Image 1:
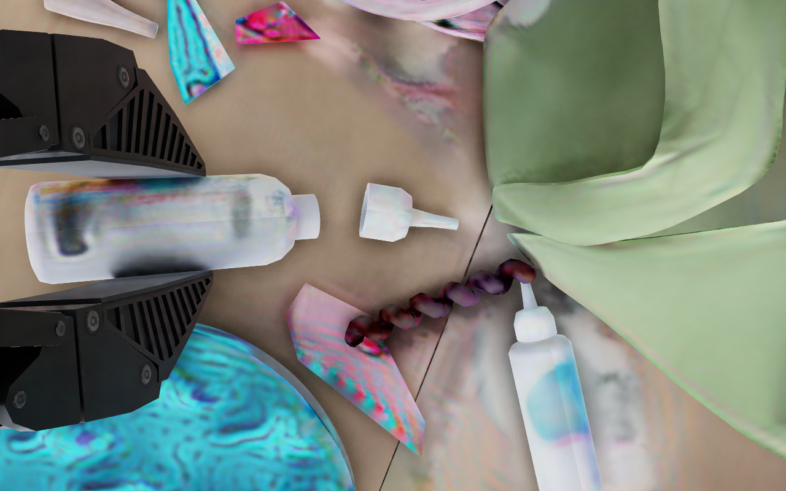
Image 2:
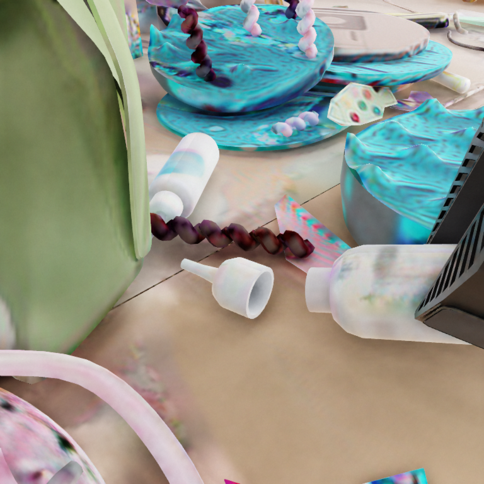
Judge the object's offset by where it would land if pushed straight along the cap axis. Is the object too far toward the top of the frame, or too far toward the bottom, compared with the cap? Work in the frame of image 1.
Too far toward the bottom

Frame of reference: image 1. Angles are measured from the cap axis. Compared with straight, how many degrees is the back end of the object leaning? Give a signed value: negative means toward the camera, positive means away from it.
-13°

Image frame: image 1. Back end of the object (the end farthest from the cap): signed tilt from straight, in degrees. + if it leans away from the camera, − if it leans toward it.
-13°

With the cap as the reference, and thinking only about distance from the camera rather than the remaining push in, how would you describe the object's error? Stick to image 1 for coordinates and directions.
Closer to the camera than the target

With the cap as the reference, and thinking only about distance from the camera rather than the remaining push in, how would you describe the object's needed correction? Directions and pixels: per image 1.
Further from the camera

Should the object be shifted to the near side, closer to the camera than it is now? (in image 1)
No

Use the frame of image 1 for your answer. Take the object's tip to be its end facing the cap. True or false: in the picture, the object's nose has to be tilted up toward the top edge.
False
